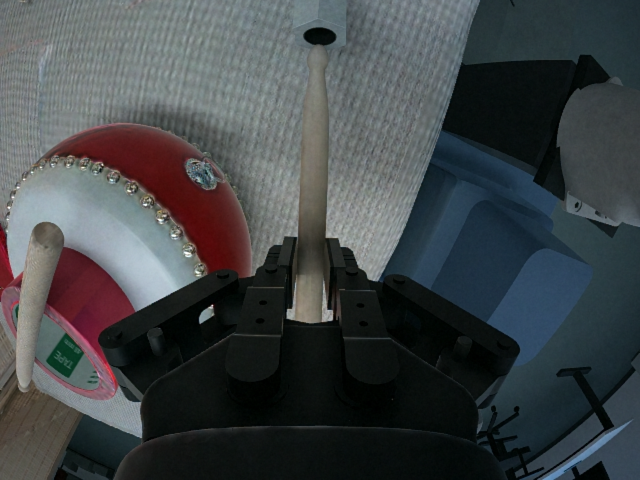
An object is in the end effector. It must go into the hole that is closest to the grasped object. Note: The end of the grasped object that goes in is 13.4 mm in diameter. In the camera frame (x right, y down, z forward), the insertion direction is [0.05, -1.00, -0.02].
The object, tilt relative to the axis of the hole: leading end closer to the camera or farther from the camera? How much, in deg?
closer, 1°
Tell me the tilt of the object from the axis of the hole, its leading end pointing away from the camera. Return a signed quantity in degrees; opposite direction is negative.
-1
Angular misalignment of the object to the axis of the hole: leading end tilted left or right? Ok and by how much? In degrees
left, 1°
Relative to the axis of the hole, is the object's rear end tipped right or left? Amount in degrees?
right, 1°
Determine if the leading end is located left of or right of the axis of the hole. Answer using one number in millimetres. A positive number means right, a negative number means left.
-0.3
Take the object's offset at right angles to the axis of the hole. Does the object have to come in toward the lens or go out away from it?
in
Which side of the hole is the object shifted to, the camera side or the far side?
The far side, 3.3 mm.
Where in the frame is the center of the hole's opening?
(319, 36)
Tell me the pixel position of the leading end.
(318, 45)
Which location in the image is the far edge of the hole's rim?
(319, 45)
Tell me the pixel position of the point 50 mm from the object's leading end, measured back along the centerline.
(315, 116)
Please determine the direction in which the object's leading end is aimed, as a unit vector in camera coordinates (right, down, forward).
[0.03, -1.00, -0.05]
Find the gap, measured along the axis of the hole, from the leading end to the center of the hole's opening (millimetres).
5.2 mm
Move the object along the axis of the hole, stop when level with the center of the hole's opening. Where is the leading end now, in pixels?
(319, 39)
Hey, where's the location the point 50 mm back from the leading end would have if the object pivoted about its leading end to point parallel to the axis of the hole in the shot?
(314, 115)
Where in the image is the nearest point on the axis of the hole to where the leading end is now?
(319, 43)
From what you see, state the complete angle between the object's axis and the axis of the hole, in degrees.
2°
